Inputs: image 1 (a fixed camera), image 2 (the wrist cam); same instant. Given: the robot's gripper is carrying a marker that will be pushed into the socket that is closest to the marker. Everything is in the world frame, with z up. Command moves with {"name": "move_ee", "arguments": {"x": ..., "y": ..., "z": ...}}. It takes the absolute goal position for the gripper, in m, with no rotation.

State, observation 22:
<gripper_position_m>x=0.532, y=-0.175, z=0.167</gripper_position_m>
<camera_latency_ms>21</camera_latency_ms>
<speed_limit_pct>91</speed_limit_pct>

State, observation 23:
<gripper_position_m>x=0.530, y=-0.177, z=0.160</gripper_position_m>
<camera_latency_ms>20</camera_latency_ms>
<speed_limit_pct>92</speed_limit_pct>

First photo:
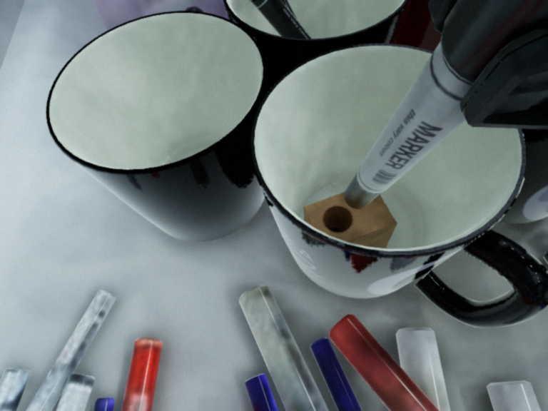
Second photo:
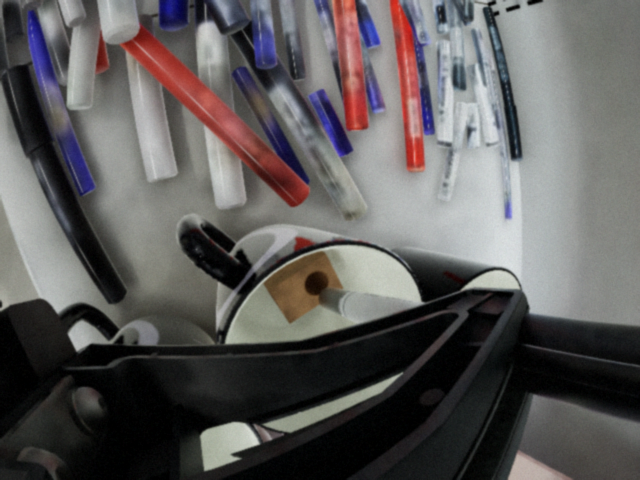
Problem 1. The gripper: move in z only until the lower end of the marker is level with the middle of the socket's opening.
{"name": "move_ee", "arguments": {"x": 0.530, "y": -0.177, "z": 0.131}}
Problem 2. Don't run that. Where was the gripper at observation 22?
x=0.532, y=-0.175, z=0.167
